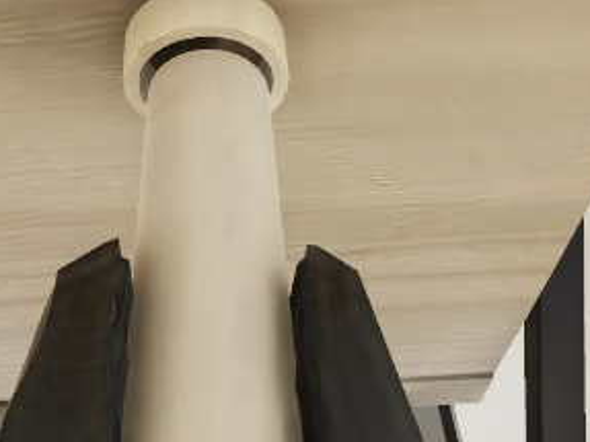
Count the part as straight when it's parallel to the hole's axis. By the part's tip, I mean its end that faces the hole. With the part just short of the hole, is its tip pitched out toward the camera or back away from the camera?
Back away from the camera
